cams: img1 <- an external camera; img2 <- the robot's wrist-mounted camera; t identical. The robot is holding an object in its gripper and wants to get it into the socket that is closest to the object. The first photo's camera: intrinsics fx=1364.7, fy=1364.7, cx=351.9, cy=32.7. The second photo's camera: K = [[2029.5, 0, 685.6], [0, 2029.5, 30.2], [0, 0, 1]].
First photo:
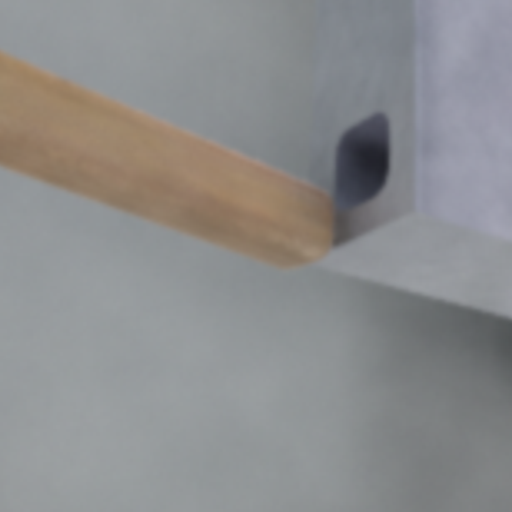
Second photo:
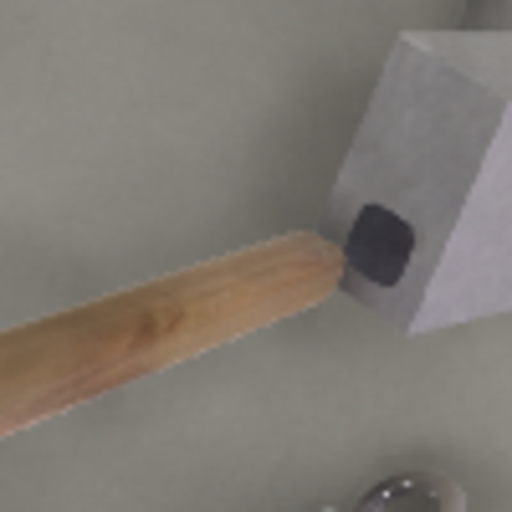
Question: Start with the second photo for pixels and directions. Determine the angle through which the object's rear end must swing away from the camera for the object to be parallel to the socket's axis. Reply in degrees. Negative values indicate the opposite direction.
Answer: 8

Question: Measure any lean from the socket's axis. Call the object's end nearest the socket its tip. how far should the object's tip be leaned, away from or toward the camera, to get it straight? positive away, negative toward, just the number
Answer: -8°

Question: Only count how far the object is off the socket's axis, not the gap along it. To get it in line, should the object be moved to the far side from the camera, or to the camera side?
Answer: To the camera side, 8 mm.

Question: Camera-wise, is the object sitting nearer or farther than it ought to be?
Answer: farther

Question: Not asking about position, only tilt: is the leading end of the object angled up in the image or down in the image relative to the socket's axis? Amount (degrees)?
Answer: up, 5°
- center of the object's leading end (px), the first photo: (313, 234)
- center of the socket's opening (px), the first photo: (361, 161)
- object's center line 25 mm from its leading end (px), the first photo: (101, 149)
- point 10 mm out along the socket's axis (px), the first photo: (273, 133)
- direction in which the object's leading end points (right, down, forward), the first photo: [0.70, 0.37, 0.61]
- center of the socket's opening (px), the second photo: (379, 244)
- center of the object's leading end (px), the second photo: (318, 263)
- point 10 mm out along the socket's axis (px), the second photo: (331, 253)
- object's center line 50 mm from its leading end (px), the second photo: (83, 352)
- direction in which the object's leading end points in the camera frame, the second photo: [0.27, -0.06, 0.96]
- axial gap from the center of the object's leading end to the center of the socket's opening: 0.001 m
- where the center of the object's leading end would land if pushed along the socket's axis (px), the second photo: (323, 262)
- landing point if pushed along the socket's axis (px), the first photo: (322, 236)

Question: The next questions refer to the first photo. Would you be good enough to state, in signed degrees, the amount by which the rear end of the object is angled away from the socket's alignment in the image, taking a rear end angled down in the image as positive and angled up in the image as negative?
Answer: -5°

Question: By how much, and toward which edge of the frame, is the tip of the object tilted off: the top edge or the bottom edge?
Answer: 5° toward the bottom edge
